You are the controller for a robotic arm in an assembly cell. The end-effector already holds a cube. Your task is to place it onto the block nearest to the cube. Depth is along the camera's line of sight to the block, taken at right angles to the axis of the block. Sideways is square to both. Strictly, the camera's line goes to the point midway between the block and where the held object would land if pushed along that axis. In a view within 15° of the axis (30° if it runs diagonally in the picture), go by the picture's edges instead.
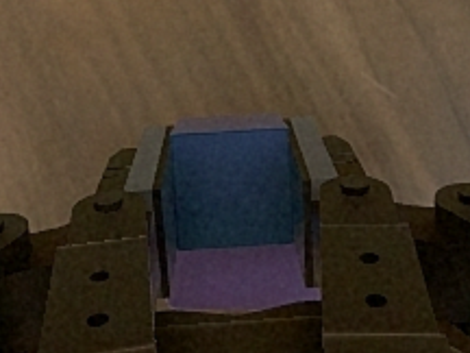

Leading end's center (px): [231, 165]
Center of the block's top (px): [242, 224]
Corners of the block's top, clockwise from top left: [169, 148], [319, 141], [325, 308], [165, 308]
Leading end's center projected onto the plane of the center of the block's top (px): [240, 171]
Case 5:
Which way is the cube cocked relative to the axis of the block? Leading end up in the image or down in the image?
Up
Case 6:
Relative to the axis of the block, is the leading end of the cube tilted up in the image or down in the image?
Up
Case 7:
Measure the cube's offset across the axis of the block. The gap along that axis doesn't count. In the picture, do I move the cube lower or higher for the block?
Move it lower in the picture.
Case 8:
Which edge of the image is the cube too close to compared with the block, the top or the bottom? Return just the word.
top
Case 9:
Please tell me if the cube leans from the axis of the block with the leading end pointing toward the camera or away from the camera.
Away
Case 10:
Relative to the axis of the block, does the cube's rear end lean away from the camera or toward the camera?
Toward
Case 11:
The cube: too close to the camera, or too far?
Too far
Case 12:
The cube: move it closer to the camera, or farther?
Closer
